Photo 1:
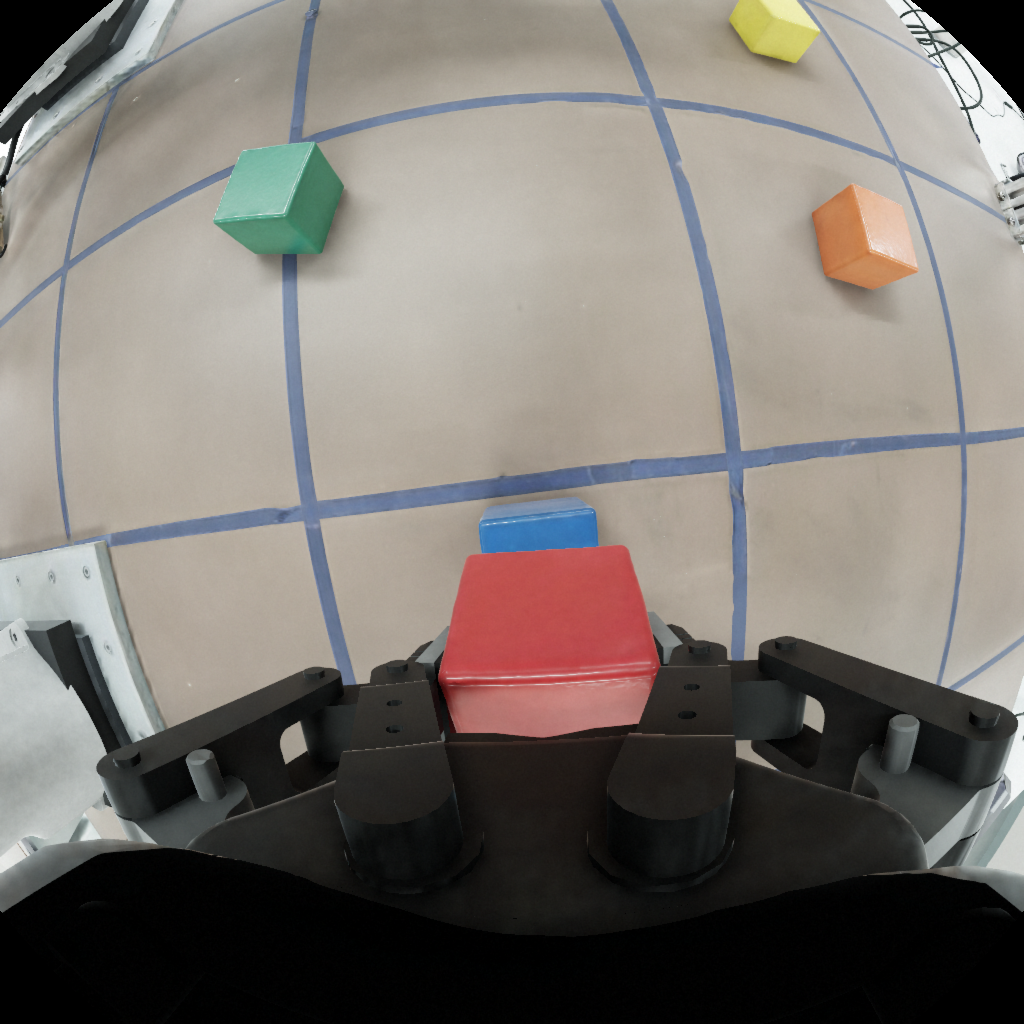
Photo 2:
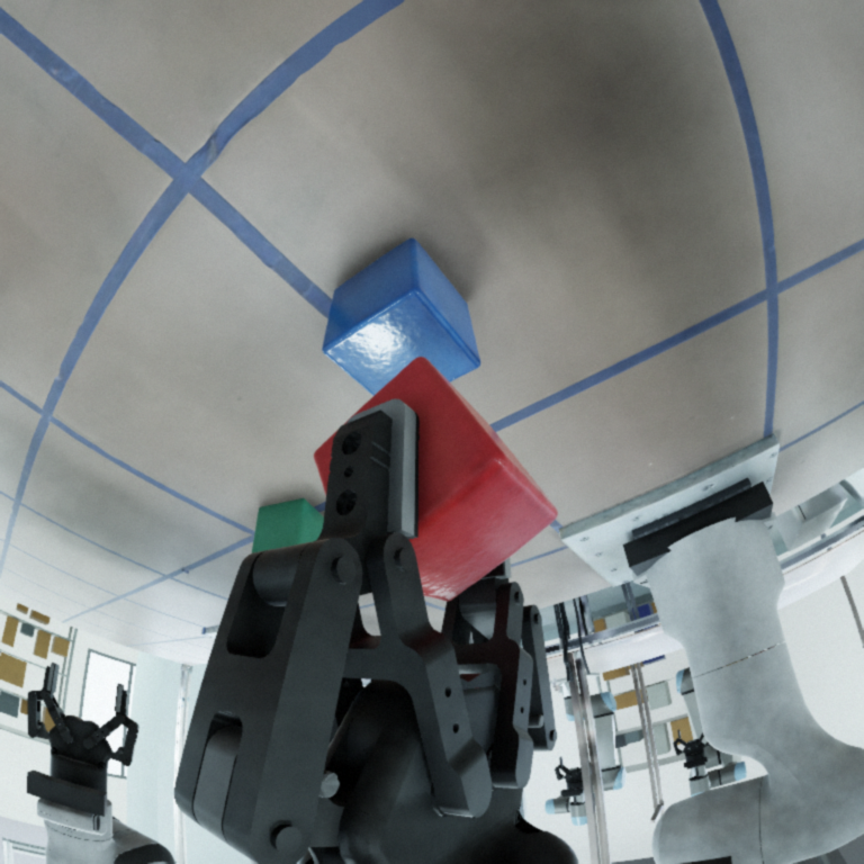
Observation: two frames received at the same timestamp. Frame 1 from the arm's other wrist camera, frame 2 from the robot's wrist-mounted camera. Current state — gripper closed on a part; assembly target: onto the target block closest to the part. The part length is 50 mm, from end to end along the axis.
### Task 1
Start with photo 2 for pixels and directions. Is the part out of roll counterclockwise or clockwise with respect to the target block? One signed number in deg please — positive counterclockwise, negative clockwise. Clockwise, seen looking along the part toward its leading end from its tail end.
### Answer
-1
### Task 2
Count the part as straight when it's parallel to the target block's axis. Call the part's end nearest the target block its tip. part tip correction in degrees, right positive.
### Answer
20
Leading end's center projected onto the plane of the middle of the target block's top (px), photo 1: (542, 573)
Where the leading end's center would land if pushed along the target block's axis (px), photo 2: (403, 360)
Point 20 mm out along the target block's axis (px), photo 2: (404, 393)
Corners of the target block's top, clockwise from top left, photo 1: (477, 523), (595, 509), (604, 620), (492, 634)
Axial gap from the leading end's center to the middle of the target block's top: 41.4 mm
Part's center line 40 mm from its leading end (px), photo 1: (552, 707)
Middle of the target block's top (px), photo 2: (403, 359)
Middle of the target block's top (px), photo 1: (543, 574)
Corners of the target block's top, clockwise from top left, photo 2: (320, 352), (416, 289), (482, 367), (393, 414)
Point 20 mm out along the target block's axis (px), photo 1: (546, 588)
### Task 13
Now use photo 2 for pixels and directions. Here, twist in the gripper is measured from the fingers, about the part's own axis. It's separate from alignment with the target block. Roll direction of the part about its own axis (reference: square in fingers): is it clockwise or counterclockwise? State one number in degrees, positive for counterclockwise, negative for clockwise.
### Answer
-1
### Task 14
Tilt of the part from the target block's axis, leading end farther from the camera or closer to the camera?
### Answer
Farther
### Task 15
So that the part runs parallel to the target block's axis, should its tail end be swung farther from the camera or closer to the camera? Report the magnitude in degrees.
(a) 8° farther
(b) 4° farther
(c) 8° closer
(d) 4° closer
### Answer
a
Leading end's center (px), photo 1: (550, 607)
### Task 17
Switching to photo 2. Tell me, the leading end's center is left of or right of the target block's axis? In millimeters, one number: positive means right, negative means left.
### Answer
0.0
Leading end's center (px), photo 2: (405, 436)
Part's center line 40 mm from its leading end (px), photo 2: (456, 521)
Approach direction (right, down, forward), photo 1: [0.00, -0.13, 0.99]
